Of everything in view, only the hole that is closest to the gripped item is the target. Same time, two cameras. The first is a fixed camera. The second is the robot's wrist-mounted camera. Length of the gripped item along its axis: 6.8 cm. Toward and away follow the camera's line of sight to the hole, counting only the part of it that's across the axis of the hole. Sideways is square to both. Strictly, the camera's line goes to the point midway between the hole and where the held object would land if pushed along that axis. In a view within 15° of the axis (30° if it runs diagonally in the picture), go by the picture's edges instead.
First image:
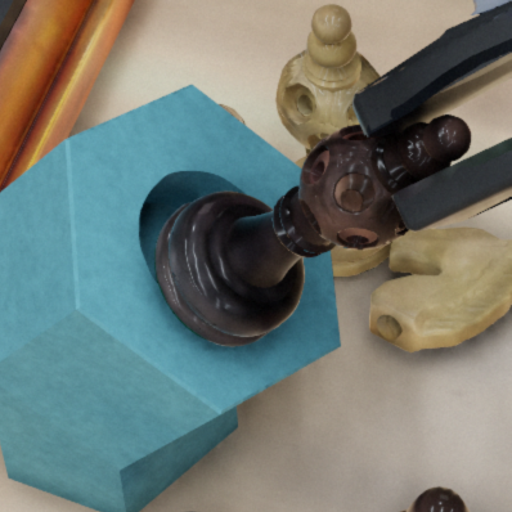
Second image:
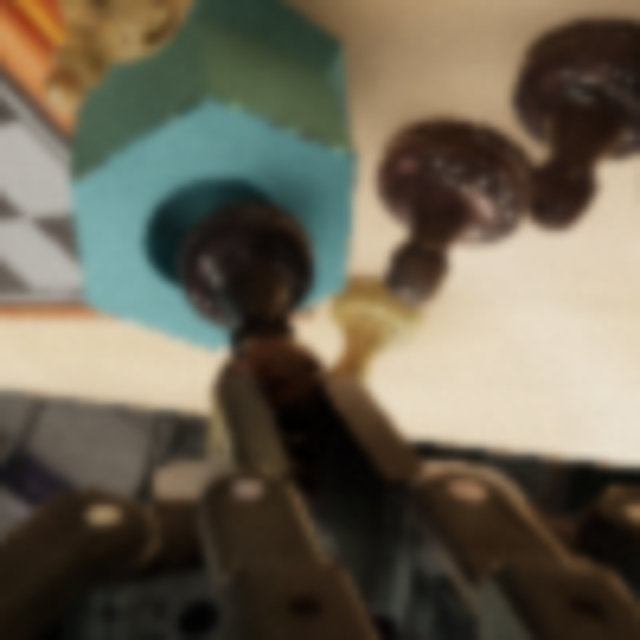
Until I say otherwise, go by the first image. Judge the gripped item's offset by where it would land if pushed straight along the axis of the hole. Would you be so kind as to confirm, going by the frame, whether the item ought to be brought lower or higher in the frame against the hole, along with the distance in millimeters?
Higher, 6 mm
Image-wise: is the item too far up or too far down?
Too far down
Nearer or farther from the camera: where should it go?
farther
